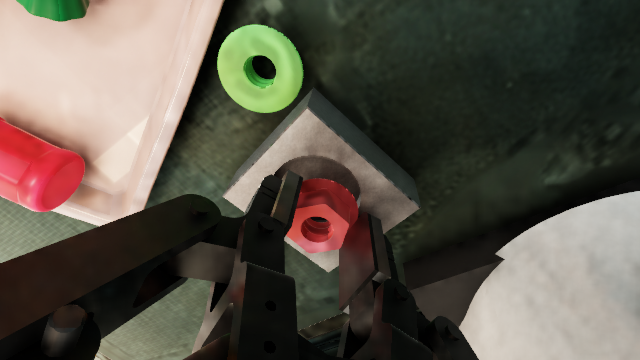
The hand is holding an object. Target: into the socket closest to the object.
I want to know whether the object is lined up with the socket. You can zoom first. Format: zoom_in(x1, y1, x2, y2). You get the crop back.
zoom_in(230, 120, 400, 290)
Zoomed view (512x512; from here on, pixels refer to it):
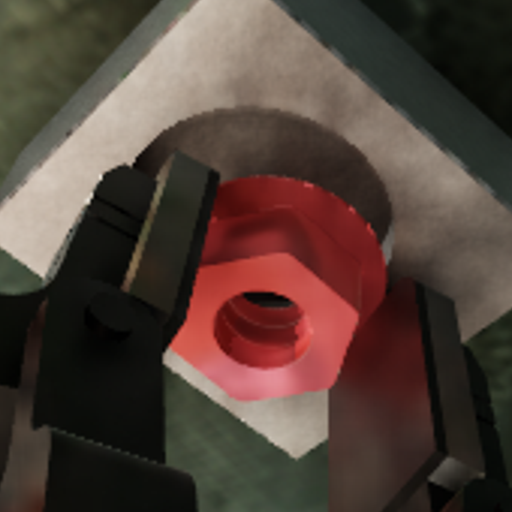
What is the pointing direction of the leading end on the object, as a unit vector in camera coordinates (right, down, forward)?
[0.09, -0.51, 0.86]
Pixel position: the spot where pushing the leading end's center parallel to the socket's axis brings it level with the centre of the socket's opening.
(271, 269)
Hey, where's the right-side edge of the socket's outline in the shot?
(391, 252)
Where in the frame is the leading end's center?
(270, 273)
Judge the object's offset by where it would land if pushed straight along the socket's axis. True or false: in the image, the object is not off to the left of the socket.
True
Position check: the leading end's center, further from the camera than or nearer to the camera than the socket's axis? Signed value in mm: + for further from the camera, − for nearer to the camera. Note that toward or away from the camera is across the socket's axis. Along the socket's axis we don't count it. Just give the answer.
7
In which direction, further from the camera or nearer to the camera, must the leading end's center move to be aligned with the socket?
Nearer
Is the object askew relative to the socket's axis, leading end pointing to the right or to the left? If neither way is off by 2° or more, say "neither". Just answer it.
neither
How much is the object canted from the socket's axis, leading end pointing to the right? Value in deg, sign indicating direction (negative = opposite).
0
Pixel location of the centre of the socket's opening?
(255, 228)
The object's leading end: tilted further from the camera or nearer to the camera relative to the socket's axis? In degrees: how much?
Further, 2°
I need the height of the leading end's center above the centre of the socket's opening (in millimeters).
1 mm
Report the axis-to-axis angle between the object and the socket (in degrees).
2°
